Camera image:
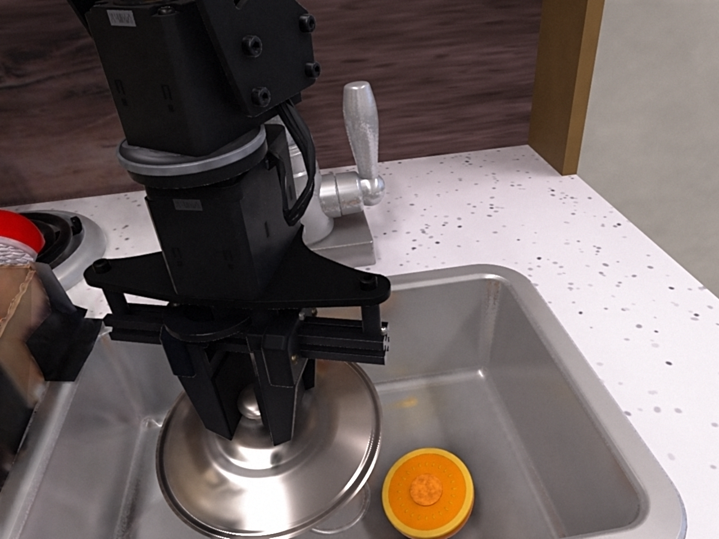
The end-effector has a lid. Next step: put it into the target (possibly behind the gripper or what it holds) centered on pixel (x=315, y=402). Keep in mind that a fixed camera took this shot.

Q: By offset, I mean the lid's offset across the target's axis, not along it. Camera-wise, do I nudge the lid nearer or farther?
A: farther

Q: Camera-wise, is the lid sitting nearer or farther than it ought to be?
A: nearer

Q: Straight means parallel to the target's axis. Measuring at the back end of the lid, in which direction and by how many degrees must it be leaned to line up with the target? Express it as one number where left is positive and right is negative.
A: -4°

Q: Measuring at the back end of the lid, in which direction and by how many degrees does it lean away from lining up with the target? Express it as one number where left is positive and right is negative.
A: +4°

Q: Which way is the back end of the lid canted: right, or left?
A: It's canted left.

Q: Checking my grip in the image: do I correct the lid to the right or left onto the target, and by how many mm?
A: Right, 19.6 mm

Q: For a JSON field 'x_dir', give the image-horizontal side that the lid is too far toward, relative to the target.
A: left

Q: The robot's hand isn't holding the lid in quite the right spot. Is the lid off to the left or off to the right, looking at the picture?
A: It's off to the left.

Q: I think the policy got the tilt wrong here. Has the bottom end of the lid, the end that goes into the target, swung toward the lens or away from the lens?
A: away
